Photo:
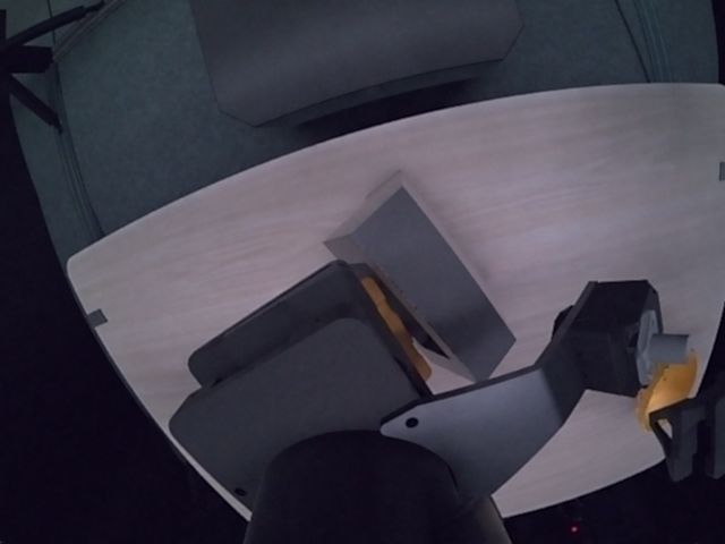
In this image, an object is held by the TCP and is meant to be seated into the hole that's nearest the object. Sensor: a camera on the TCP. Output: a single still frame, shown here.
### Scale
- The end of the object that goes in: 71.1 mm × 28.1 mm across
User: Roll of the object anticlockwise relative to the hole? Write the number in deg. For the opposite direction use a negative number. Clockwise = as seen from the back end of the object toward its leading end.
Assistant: 0

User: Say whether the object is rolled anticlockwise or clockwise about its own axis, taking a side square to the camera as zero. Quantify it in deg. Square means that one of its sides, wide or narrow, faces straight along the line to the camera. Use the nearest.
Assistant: Clockwise, 24°

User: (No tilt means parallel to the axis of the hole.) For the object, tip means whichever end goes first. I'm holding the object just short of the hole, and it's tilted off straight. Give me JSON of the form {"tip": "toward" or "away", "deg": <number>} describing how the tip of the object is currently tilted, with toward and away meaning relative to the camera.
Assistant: {"tip": "away", "deg": 16}

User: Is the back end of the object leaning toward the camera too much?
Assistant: Yes

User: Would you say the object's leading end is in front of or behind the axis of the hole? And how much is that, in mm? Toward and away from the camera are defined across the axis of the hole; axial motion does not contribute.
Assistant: Unclear from this view: probably between 3.0 mm in front and 10.0 mm behind. A closer look or another angle would help.
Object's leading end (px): [391, 326]
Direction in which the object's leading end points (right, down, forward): [0.68, -0.55, 0.48]
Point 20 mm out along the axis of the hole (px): [375, 337]
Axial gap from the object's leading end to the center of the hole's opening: 8.8 mm
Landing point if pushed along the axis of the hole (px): [401, 315]
